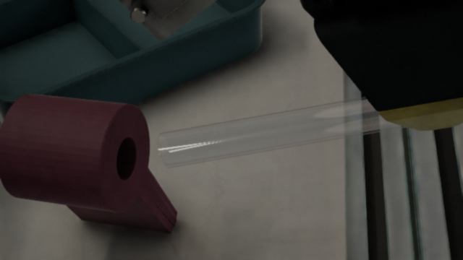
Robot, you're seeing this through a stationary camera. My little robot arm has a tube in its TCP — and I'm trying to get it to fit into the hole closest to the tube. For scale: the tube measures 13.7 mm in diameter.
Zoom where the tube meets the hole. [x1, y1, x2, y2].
[90, 30, 310, 250]
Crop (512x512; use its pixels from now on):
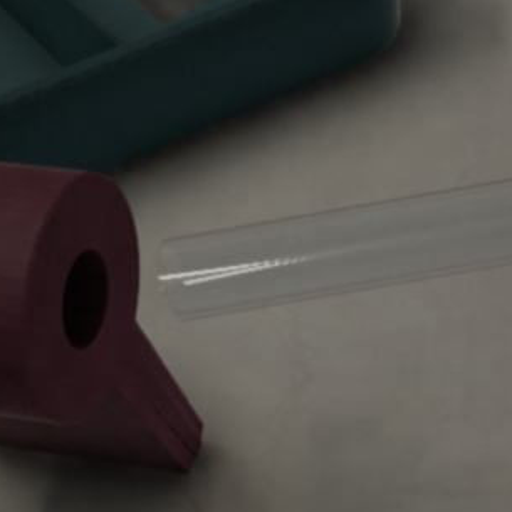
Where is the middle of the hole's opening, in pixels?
(85, 299)
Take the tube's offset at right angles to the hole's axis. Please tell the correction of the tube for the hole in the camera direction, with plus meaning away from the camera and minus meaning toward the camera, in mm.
-6.0 mm
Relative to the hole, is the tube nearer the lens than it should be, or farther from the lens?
Farther
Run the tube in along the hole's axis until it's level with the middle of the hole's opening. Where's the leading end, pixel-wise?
(104, 273)
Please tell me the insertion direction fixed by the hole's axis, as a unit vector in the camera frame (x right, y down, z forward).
[-0.93, -0.10, 0.35]
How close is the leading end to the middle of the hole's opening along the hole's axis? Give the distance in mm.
12.0 mm
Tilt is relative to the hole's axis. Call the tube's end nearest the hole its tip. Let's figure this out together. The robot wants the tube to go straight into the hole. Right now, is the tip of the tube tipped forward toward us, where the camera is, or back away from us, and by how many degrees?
Forward toward us, 6 degrees.
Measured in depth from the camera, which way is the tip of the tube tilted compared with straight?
Toward the camera
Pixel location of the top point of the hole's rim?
(91, 249)
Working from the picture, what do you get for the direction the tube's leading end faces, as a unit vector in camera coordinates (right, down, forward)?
[-0.96, 0.17, 0.23]
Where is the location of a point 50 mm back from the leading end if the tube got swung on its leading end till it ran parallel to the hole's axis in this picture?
(462, 316)
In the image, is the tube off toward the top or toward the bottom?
Top
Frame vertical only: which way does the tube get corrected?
Toward the bottom
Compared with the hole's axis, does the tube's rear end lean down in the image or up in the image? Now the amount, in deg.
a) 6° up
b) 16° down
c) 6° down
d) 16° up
d
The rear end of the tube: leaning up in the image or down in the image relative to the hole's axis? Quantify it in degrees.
Up, 16°
